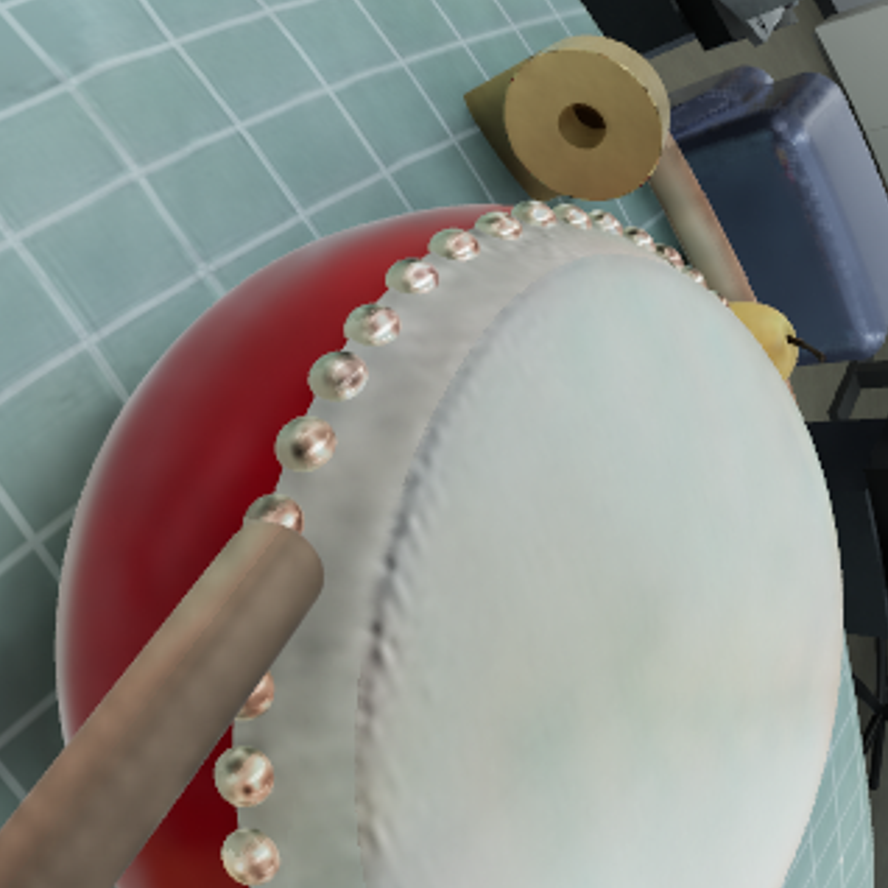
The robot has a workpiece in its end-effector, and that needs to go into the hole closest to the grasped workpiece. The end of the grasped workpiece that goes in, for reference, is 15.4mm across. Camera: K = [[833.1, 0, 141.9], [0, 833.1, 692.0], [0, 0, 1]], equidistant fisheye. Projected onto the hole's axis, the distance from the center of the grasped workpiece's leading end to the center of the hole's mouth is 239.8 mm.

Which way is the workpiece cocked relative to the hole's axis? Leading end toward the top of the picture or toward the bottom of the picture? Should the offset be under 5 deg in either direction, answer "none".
none
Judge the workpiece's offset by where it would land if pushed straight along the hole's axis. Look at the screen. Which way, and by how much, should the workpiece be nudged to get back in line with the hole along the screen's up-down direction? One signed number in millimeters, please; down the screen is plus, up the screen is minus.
-4.5 mm
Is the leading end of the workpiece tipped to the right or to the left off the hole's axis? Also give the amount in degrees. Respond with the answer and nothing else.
right, 1 deg
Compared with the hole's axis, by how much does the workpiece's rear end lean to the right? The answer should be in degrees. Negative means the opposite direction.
-1
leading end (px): (289, 548)
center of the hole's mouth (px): (581, 126)
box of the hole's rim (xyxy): [558, 103, 606, 149]
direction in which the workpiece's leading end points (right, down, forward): [0.57, -0.74, 0.36]
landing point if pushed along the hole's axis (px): (580, 138)
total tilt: 3 deg
